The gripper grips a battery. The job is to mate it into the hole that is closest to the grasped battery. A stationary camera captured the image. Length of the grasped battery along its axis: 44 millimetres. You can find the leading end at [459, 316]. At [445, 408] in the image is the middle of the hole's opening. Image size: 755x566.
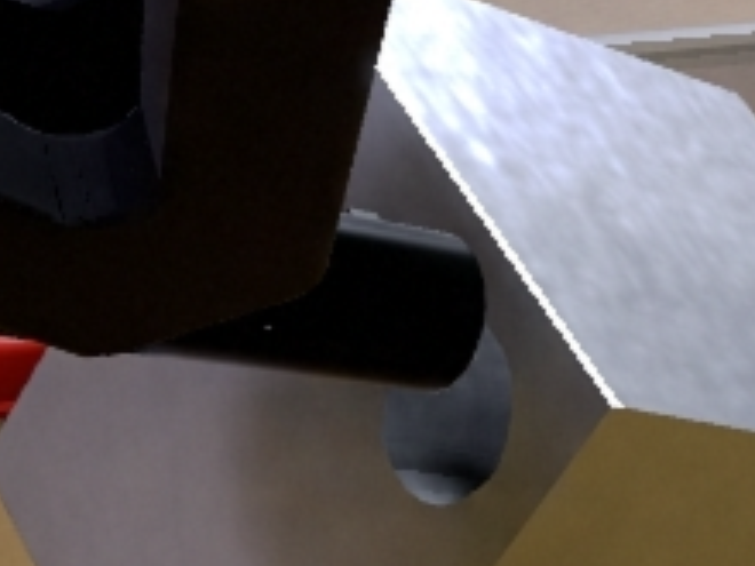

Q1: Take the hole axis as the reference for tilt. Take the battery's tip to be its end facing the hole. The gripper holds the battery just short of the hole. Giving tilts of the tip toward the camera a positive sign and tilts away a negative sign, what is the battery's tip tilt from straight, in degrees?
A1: +6.3°
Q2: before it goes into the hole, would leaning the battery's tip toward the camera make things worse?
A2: yes
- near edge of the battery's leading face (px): [504, 324]
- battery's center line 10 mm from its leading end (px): [324, 295]
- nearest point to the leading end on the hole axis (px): [395, 400]
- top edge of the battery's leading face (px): [470, 239]
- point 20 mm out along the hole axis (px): [195, 366]
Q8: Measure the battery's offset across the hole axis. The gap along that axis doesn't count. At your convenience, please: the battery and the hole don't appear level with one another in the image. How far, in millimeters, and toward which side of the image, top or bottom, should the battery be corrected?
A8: Toward the bottom, 6 mm
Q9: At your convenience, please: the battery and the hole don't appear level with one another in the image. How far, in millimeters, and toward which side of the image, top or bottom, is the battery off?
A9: Toward the top, 6 mm
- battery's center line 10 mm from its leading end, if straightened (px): [336, 290]
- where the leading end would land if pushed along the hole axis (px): [509, 327]
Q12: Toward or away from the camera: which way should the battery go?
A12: Away from the camera
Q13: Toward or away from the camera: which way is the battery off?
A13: Toward the camera
